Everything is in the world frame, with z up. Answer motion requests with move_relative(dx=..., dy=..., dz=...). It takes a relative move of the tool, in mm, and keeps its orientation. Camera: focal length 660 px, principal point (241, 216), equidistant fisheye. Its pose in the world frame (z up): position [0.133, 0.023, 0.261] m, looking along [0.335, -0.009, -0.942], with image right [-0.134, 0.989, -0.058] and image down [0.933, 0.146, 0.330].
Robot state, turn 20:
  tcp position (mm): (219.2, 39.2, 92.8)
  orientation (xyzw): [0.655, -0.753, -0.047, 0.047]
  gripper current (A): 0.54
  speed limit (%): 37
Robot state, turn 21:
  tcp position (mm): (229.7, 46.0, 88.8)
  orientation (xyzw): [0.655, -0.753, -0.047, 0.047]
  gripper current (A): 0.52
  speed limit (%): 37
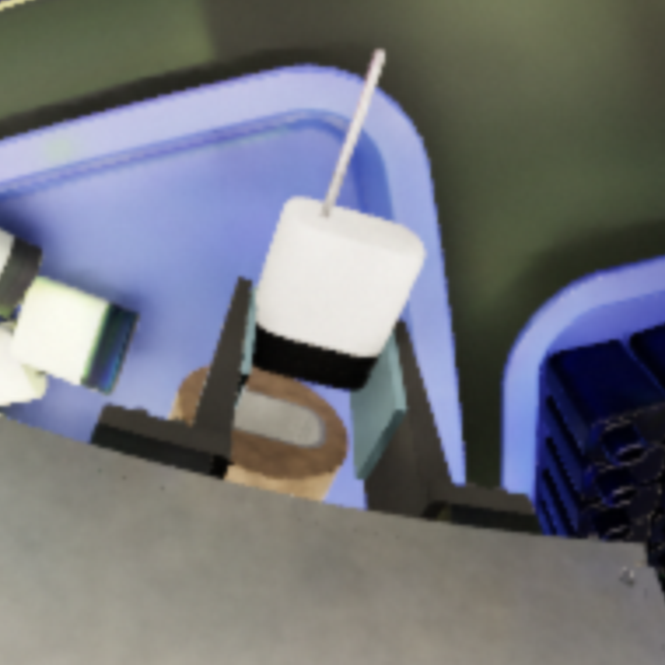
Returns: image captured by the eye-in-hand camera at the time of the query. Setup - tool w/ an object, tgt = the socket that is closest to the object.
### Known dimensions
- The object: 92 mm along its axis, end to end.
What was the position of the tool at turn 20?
(219.2, 39.2, 92.8)
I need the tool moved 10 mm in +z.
move_relative(dx=0.0, dy=0.0, dz=10.0)
